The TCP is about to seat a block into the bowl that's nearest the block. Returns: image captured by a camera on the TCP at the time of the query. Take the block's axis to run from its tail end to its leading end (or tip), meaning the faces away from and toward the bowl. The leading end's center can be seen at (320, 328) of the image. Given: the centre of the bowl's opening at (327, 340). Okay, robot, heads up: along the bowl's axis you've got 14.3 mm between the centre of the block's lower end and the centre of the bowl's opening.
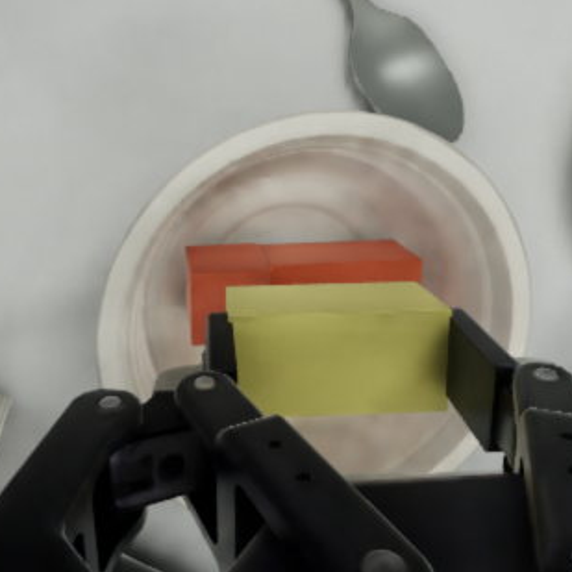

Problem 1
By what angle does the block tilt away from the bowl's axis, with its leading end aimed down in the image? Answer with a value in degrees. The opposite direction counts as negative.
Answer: 2
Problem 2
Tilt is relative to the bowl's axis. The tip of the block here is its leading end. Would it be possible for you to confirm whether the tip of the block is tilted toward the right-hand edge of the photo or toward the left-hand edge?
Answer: It is tilted toward the right-hand edge.
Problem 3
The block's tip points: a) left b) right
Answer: b
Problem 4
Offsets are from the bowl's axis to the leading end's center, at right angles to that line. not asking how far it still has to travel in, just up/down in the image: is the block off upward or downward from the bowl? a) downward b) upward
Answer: b
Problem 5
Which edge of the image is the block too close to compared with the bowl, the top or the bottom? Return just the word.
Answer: top
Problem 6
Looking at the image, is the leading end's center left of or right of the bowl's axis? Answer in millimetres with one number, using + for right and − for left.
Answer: -7.3
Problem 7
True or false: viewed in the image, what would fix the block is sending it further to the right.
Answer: True
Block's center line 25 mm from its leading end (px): (337, 359)
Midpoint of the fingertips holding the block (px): (330, 333)
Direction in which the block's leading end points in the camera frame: [-0.05, -0.18, 0.98]
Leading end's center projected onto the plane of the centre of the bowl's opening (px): (308, 312)
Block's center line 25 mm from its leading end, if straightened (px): (348, 361)
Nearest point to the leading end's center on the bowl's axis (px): (341, 357)
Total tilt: 7°
